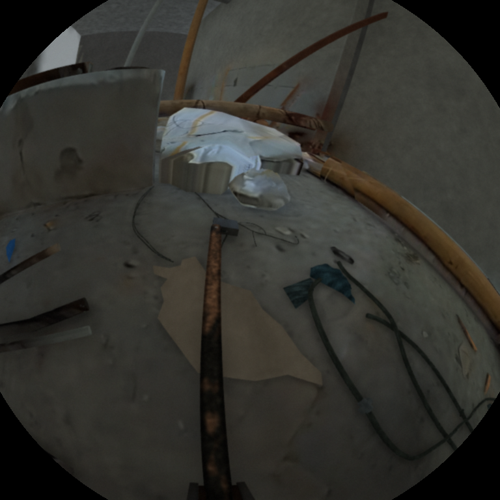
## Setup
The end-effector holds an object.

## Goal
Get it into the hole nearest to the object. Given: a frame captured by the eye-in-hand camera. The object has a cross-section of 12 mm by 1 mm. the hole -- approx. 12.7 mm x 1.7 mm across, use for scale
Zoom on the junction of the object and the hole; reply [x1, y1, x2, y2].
[170, 190, 270, 290]
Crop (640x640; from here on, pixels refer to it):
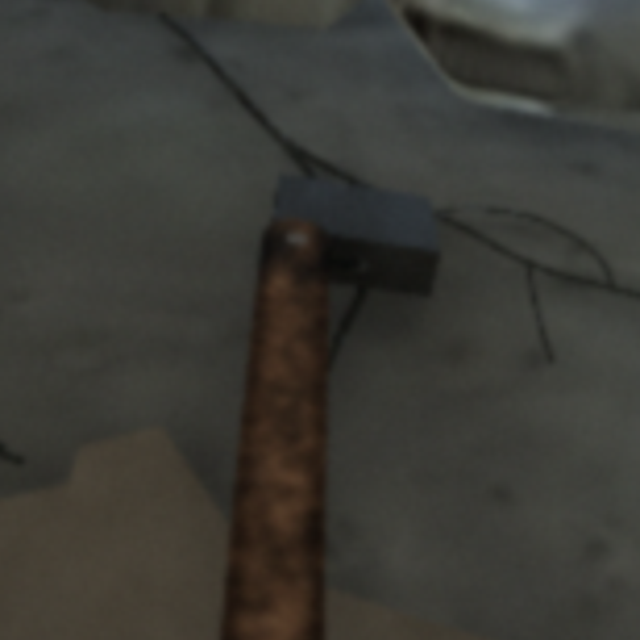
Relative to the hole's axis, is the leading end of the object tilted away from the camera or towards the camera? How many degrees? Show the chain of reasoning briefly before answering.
If it were straight, the object would be seen about 22° from end-on
It's seen about 28° from end-on
Its rear end leans 28 - 22 = 6° away from the camera, so its leading end points towards the camera
Answer: towards, 6 degrees
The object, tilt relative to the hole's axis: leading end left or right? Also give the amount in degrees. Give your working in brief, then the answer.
Leading end at [298, 221]
50 mm back along its center line: [286, 383]
If it were straight, that would be at [292, 351]
The difference has a component of 5.8 px left
At about 6.89 px/mm, that's 5.8 / 6.89 = 0.8 mm
Its rear end leans asin(0.8 / 50) = 1° that way, so its leading end points right
Answer: right, 1 degree
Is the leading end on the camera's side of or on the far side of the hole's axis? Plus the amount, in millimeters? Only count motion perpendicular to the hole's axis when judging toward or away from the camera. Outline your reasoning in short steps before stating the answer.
Leading end at [298, 221], hole at [326, 261]
Gap along the axis ≈ 2.0 mm
Pushed straight in, it lands at [298, 217]
Its miss has a component of 42.9 px towards the camera
Scale that way ≈ 5.11 px/mm
Offset = 42.9 / 5.11 = 8.4 mm
Answer: camera's side, 8.4 mm
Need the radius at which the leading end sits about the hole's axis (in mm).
9.9 mm
